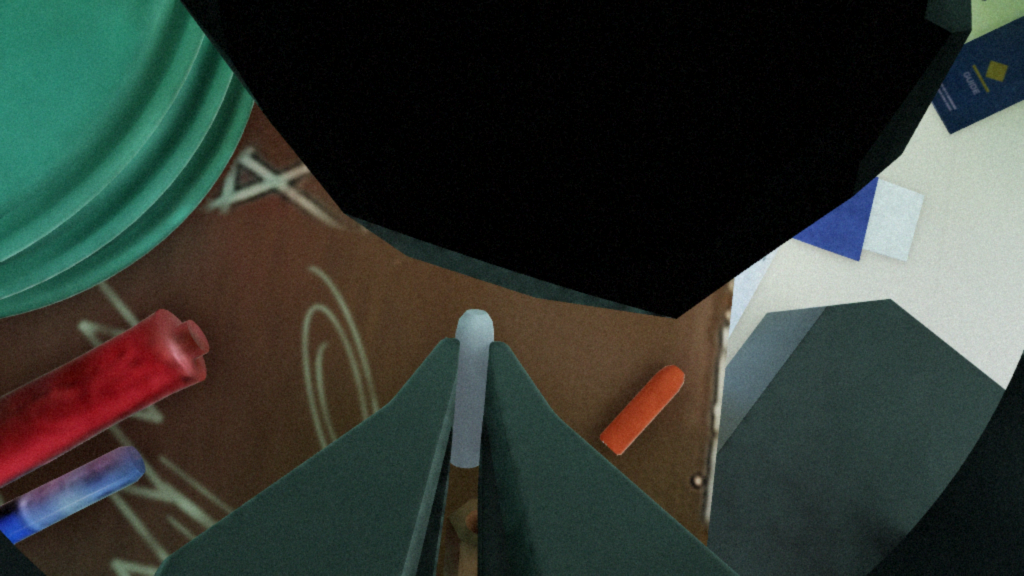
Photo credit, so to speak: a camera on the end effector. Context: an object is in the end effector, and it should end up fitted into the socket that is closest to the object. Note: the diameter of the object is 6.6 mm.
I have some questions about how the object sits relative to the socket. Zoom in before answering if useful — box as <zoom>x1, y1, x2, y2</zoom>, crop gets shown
<zoom>300, 226, 650, 576</zoom>
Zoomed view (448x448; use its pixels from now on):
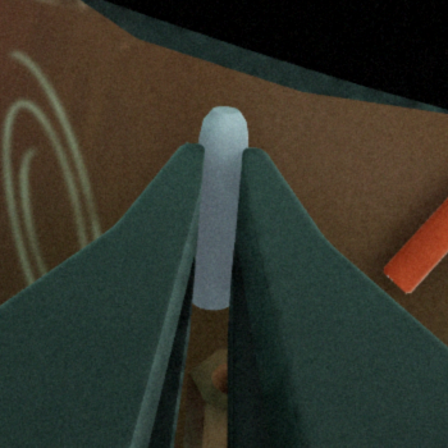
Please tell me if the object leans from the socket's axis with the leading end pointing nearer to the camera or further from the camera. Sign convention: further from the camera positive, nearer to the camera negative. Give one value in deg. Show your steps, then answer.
If it were straight, the object would be seen about 56° from end-on
It's seen about 63° from end-on
Its tail end leans 63 - 56 = 7° further from the camera, so its leading end points nearer to the camera
Final answer: -7
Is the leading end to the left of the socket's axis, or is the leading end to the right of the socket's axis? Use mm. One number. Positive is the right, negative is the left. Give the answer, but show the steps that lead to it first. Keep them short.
Leading end at (211, 300), socket at (238, 378)
Gap along the axis ≈ 8.3 mm
Pushed straight in, it lands at (207, 349)
Its miss has a component of 33.2 px to the left
Scale that way ≈ 7.08 px/mm
Offset = 33.2 / 7.08 = 4.7 mm
Final answer: -4.7
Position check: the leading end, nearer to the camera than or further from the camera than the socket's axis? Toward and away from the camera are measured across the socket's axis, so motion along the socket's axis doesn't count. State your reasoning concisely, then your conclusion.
Leading end at (211, 300), socket at (238, 378)
Gap along the axis ≈ 8.3 mm
Pushed straight in, it lands at (207, 349)
Its miss has a component of 26.9 px further from the camera
Scale that way ≈ 4.5 px/mm
Offset = 26.9 / 4.5 = 6.0 mm
Final answer: Further
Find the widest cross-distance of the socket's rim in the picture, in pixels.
54
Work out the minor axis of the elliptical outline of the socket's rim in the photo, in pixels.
35
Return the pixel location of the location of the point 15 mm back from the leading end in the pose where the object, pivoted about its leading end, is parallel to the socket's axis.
(218, 206)
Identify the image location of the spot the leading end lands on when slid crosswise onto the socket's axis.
(243, 328)
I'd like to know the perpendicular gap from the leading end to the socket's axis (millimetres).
7.6
